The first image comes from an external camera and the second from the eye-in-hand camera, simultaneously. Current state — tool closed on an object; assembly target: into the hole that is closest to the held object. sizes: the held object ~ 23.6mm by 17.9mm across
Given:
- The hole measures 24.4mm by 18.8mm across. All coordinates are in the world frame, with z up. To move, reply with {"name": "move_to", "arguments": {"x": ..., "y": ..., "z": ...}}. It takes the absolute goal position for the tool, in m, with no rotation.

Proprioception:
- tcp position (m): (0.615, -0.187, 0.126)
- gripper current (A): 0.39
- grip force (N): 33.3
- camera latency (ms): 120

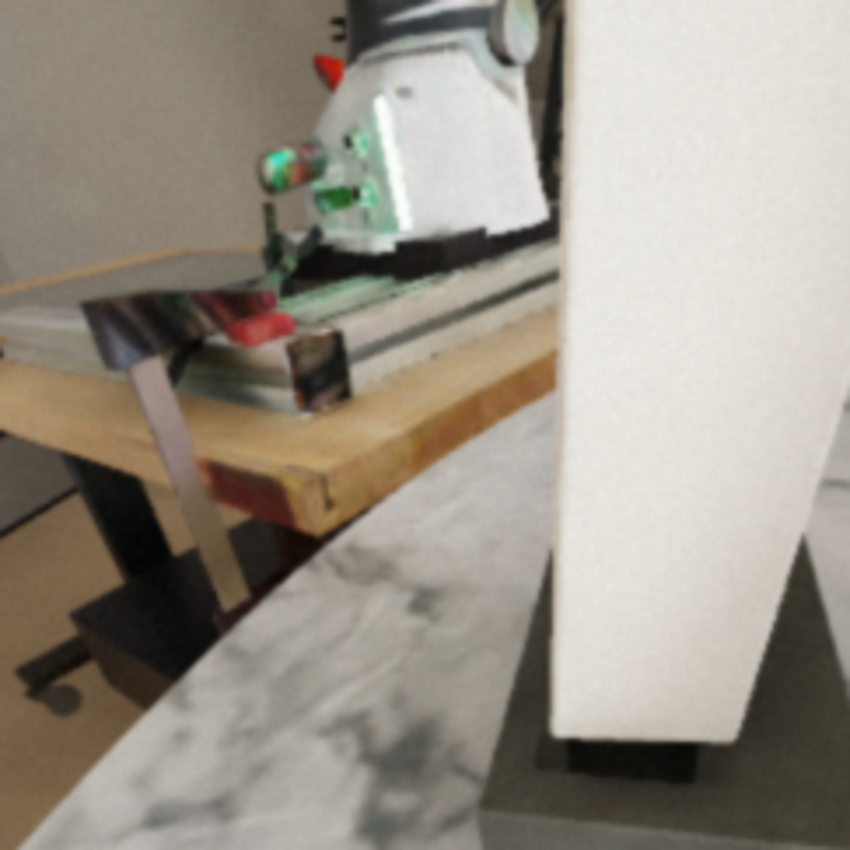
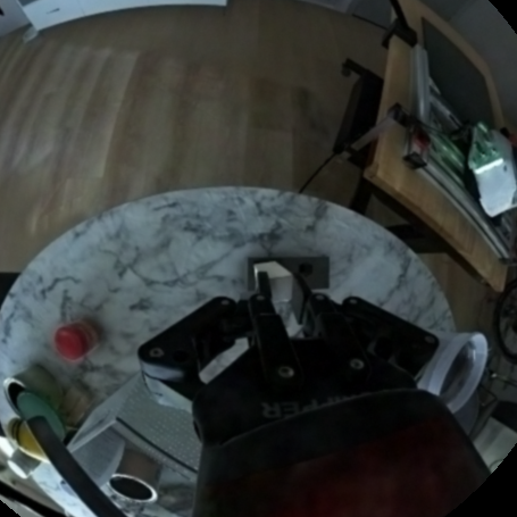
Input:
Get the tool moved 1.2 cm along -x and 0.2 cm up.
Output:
{"name": "move_to", "arguments": {"x": 0.603, "y": -0.187, "z": 0.128}}
